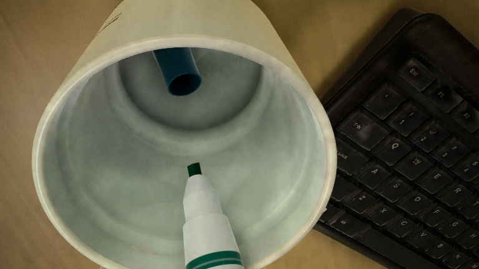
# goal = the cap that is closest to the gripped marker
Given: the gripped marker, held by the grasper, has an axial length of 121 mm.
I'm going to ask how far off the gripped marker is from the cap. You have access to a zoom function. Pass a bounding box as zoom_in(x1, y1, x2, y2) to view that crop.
zoom_in(50, 29, 290, 269)
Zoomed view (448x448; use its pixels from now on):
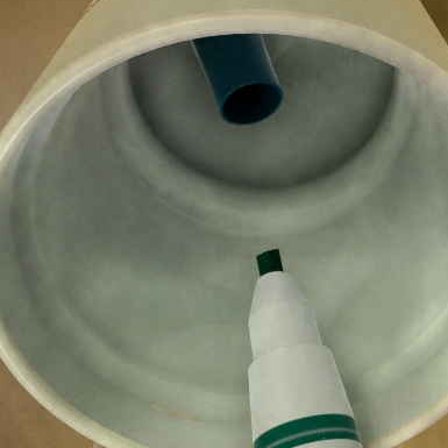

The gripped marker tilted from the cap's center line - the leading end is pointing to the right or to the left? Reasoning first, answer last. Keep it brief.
Leading end at (268, 248)
30 mm back along its center line: (298, 392)
If it were straight, that would be at (319, 389)
The difference has a component of 19.9 px to the left
At about 5.73 px/mm, that's 19.9 / 5.73 = 3.5 mm
Its rear end leans asin(3.5 / 30) = 7° that way, so its leading end points to the right
Final answer: Right

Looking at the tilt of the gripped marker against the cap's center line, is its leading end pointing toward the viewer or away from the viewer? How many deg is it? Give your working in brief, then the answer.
Leading end at (268, 248)
30 mm back along its center line: (298, 392)
If it were straight, that would be at (319, 389)
The difference has a component of 3.7 px toward the viewer
At about 1.68 px/mm, that's 3.7 / 1.68 = 2.2 mm
Its rear end leans asin(2.2 / 30) = 4° that way, so its leading end points away from the viewer
Final answer: Away, 4 degrees

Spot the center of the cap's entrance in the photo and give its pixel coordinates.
(251, 103)

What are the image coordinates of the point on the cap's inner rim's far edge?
(257, 120)

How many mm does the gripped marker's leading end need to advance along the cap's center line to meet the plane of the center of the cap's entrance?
34.6 mm

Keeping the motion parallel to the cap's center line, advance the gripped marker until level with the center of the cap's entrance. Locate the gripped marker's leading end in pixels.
(220, 115)
